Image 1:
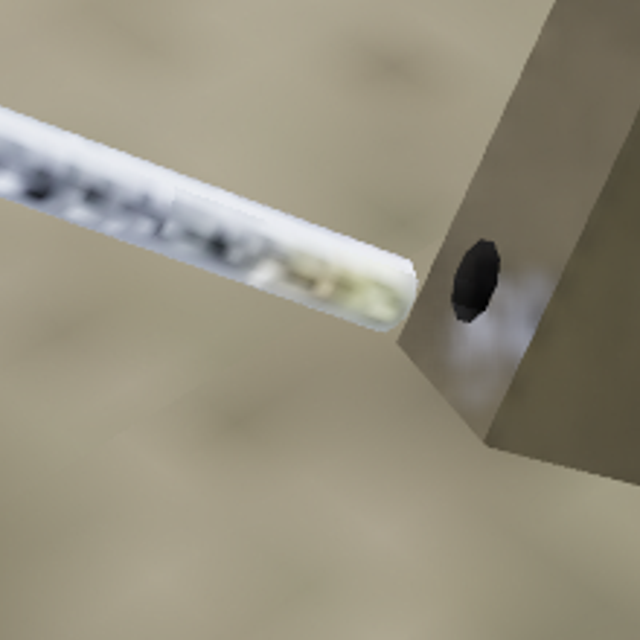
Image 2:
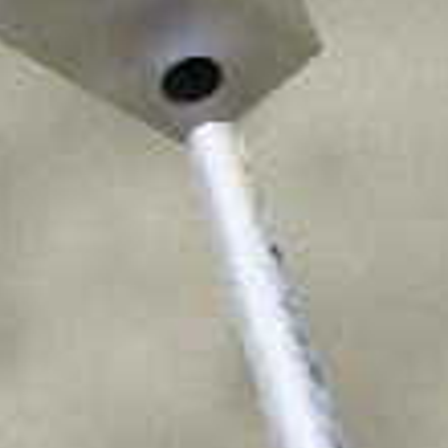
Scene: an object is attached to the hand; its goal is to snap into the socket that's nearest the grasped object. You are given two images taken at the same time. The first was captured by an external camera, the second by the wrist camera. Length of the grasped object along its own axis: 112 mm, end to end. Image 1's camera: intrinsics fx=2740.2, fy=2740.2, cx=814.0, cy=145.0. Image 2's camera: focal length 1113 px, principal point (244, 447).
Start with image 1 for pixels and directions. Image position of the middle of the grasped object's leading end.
(397, 297)

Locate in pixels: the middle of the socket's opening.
(475, 281)

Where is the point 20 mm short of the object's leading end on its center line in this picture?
(182, 218)

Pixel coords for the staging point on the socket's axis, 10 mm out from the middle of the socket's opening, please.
(369, 249)

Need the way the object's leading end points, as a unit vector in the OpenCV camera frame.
[0.73, 0.33, 0.60]

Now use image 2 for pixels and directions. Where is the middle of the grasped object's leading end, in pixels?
(212, 139)

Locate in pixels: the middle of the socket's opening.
(191, 81)

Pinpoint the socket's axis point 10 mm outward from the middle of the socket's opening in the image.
(216, 153)

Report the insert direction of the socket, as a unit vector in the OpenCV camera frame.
[-0.27, -0.88, 0.40]

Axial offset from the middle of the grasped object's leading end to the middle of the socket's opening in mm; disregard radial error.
4.8 mm

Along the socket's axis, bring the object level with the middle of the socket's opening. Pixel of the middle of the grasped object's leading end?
(201, 105)

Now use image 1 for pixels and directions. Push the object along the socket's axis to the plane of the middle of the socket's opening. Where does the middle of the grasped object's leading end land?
(448, 311)

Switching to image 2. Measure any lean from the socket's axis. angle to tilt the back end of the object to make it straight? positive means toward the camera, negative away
-4°

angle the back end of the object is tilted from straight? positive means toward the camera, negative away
+4°

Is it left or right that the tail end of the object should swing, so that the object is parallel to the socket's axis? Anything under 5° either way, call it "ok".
ok

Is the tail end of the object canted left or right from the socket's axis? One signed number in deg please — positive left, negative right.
1

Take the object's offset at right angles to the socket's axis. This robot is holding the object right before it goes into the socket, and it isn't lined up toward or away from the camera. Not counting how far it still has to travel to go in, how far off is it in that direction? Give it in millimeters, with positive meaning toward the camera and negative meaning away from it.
-4.1 mm
